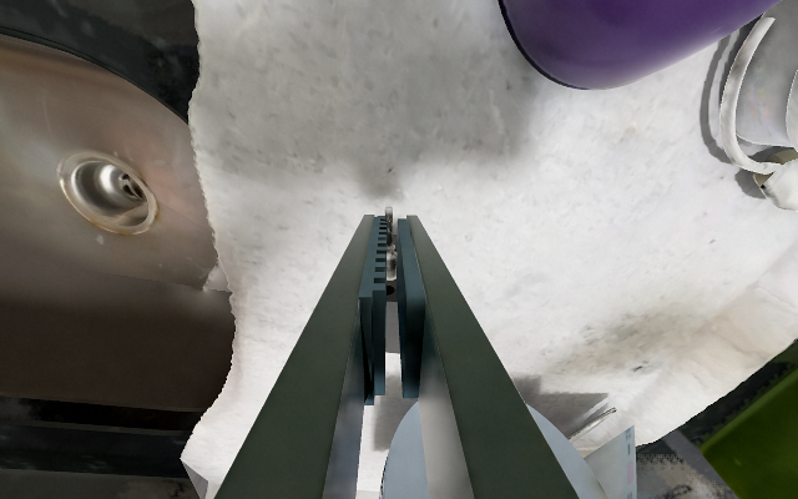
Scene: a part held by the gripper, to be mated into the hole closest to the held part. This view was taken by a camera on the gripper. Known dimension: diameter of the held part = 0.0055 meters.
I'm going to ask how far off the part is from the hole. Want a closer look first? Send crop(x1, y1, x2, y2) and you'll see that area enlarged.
crop(320, 170, 520, 370)
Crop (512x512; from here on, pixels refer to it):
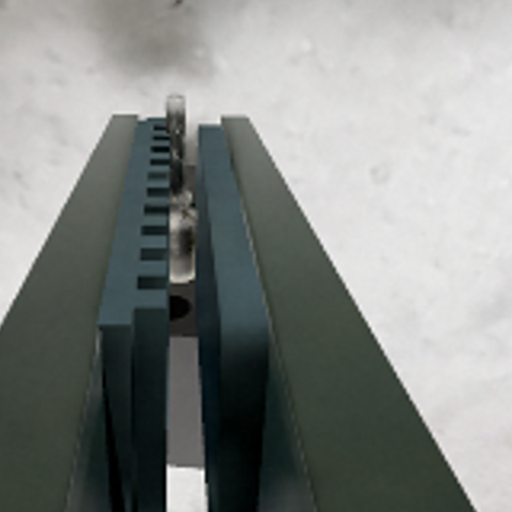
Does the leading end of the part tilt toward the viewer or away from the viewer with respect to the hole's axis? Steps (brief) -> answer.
Leading end at (179, 272)
20 mm back along its center line: (175, 148)
If it were straight, that would be at (171, 135)
The difference has a component of 11.2 px toward the viewer
At about 3.07 px/mm, that's 11.2 / 3.07 = 3.6 mm
Its back end leans asin(3.6 / 20) = 10° that way, so its leading end points away from the viewer
So: Away
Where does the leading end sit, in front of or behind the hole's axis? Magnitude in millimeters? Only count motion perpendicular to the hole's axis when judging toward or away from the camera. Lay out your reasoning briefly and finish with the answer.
Leading end at (179, 272), hole at (170, 307)
Gap along the axis ≈ 10.9 mm
Pushed straight in, it lands at (182, 335)
Its miss has a component of 28.9 px toward the viewer
Scale that way ≈ 4.13 px/mm
Offset = 28.9 / 4.13 = 7.0 mm
So: 7.0 mm in front
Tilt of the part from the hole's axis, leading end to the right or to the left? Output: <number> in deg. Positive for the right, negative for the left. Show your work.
Leading end at (179, 272)
20 mm back along its center line: (175, 148)
If it were straight, that would be at (171, 135)
The difference has a component of 3.2 px to the right
At about 8.37 px/mm, that's 3.2 / 8.37 = 0.4 mm
Its back end leans asin(0.4 / 20) = 1° that way, so its leading end points to the left
So: -1
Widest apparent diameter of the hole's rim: 42 px
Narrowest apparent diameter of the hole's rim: 25 px
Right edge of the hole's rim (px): (191, 306)
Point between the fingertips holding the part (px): (179, 205)
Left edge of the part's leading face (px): (158, 273)
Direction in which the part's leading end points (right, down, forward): [0.00, 0.79, 0.61]
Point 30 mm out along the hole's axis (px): (158, 123)
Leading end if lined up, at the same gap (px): (166, 246)
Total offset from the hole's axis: 7.2 mm
